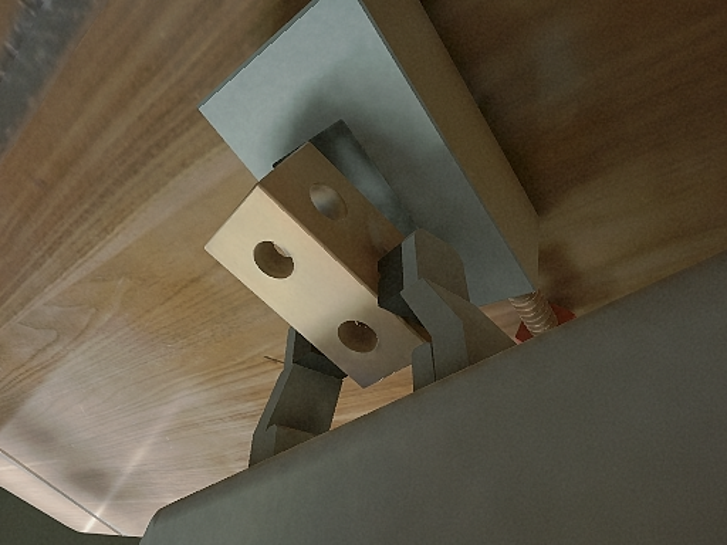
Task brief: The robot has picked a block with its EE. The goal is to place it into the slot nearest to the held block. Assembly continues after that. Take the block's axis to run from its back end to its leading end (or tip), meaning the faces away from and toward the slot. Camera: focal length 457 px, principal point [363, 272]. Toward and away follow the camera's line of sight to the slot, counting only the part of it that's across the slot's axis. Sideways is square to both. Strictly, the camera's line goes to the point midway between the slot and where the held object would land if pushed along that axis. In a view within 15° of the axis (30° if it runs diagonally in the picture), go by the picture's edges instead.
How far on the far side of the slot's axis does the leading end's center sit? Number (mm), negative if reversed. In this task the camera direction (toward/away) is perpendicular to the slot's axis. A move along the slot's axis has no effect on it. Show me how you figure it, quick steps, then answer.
Leading end at [353, 241], slot at [364, 222]
Gap along the axis ≈ 8.2 mm
Pushed straight in, it lands at [361, 227]
Its miss has a component of 5.4 px to the far side
Scale that way ≈ 2.42 px/mm
Offset = 5.4 / 2.42 = 2.2 mm
=> 2.2
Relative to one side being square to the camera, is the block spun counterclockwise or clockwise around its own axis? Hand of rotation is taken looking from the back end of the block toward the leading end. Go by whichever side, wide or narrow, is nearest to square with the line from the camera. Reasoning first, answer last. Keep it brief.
Across its leading end, its midline runs from [281, 171] to [420, 306]
Square to the camera, that would run from [270, 188] to [434, 294]
So it's rolled about 14° clockwise
=> Clockwise
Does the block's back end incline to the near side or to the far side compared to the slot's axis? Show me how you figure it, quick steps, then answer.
If it were straight, the block would be seen about 41° from end-on
It's seen about 37° from end-on
Its back end leans 41 - 37 = 4° to the near side, so its leading end points to the far side
=> Near side
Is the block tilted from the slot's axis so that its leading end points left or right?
Right
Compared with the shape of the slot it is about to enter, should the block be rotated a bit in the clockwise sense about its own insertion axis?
Yes
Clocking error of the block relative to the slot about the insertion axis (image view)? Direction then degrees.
CCW 13 deg
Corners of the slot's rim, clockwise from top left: [271, 165], [341, 118], [452, 276], [380, 300]
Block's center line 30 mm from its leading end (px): [316, 299]
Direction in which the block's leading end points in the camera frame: [0.31, -0.56, 0.77]
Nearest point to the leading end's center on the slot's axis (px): [356, 237]
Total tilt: 5°
